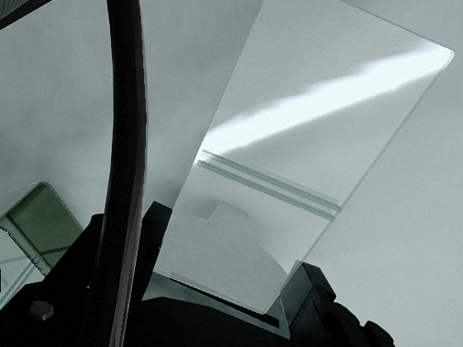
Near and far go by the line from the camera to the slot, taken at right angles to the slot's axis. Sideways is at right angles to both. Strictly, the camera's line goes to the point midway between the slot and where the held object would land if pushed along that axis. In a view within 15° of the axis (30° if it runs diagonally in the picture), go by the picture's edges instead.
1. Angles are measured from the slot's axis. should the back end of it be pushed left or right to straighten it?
right
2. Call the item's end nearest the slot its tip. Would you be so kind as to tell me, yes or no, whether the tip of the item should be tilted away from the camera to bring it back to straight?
Yes
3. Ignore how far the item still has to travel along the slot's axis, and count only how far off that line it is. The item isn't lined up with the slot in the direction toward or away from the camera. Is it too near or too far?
Too near
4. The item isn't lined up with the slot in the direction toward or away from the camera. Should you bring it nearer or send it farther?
Farther
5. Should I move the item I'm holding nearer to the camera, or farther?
I should move it farther.
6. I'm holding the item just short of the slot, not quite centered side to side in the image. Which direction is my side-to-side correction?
Rightward.
